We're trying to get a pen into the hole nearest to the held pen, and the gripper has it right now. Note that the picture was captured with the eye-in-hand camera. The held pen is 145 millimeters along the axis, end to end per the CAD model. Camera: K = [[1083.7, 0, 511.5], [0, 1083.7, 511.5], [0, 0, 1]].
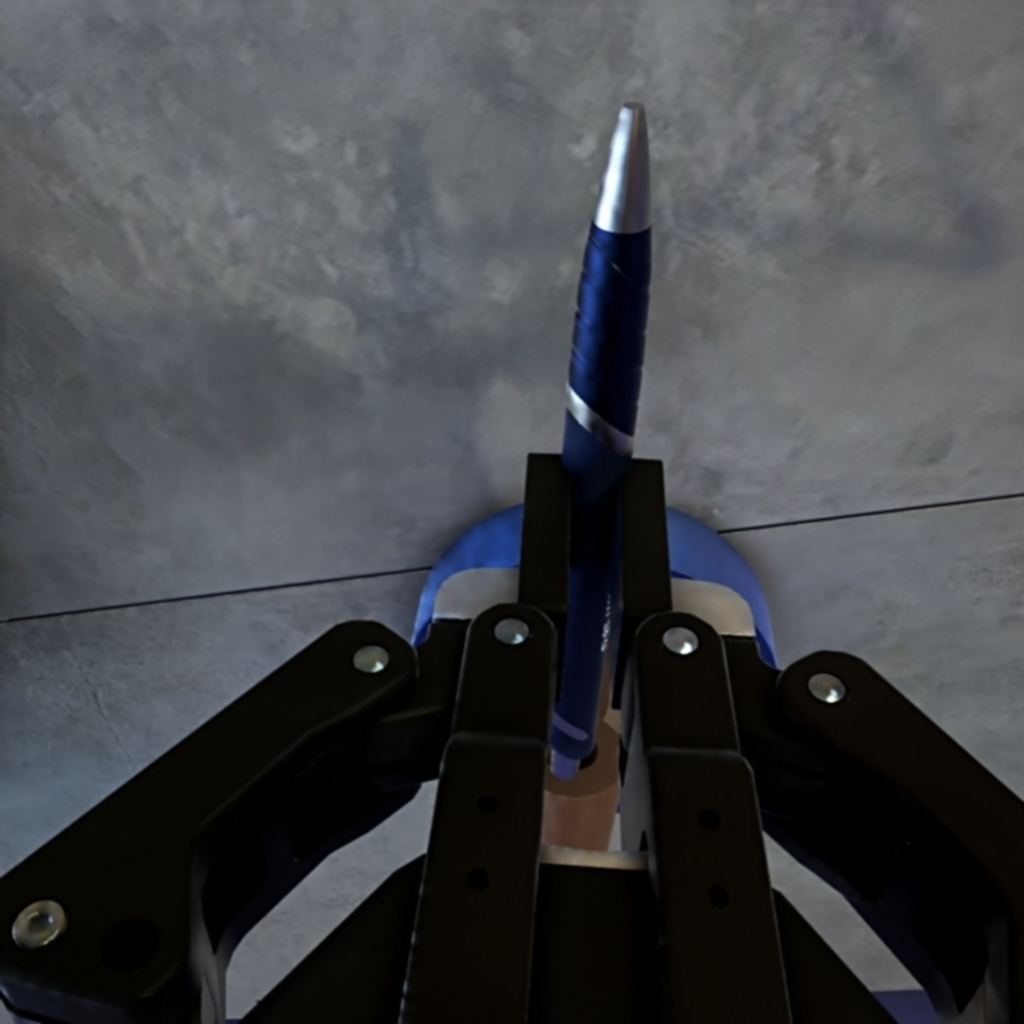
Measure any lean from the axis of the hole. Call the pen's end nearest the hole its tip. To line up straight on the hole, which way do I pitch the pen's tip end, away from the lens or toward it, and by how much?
Toward the lens, 5°

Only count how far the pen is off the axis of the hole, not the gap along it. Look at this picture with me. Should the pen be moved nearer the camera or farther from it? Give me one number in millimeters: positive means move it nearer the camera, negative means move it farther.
-13 mm

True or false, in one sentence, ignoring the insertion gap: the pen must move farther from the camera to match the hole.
True, it must move farther from the camera.

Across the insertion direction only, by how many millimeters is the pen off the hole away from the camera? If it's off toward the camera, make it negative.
-13 mm

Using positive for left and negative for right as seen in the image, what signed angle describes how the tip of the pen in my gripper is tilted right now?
-2°

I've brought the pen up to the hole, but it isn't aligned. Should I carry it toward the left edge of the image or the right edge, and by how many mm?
The right edge, 1 mm

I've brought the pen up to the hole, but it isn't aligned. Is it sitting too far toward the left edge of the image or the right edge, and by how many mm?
The left edge, 1 mm

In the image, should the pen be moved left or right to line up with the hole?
Right
